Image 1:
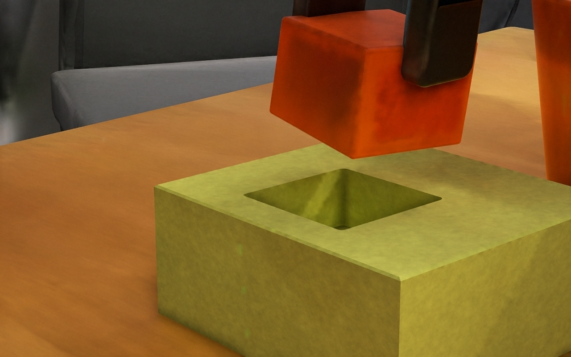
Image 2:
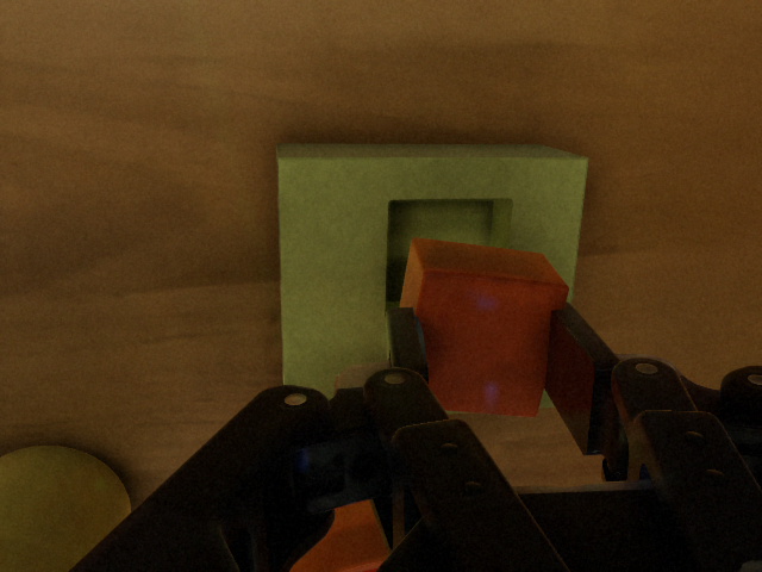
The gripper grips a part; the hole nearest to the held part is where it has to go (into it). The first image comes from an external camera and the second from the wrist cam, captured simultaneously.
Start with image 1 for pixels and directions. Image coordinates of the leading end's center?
[363, 128]
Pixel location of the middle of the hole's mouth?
[342, 196]
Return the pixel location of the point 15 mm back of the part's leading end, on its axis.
[371, 74]
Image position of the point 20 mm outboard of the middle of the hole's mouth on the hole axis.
[343, 123]
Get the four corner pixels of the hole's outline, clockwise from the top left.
[241, 194], [343, 167], [444, 198], [341, 231]
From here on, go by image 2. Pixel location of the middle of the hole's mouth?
[448, 260]
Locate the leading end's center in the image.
[465, 305]
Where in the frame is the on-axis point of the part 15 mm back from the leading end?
[474, 326]
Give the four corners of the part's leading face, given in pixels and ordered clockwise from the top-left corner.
[410, 235], [544, 252], [515, 369], [390, 355]
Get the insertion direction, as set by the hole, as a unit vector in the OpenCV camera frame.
[-0.16, -0.31, 0.94]
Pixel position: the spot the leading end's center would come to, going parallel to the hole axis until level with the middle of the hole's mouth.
[450, 287]
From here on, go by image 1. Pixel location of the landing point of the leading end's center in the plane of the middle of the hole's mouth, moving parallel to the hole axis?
[362, 189]
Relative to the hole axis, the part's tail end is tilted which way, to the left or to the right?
right
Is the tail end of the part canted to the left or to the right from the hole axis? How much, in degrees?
6° right
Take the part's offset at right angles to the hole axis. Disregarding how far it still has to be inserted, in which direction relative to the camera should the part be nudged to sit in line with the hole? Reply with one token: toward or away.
toward
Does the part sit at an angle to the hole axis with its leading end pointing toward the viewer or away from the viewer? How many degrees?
3° away
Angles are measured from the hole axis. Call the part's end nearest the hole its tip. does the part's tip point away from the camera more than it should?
yes
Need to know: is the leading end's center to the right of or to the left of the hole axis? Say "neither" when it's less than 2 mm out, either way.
right
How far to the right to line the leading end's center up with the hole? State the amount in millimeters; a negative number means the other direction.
-5.3
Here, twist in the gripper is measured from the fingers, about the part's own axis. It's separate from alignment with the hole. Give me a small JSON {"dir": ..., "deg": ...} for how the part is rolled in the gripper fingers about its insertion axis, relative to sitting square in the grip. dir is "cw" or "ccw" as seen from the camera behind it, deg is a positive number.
{"dir": "cw", "deg": 10}
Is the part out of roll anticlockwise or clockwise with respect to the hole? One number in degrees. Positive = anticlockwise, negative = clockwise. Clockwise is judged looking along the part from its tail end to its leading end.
-7
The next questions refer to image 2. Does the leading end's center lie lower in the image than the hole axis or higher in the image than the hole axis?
lower
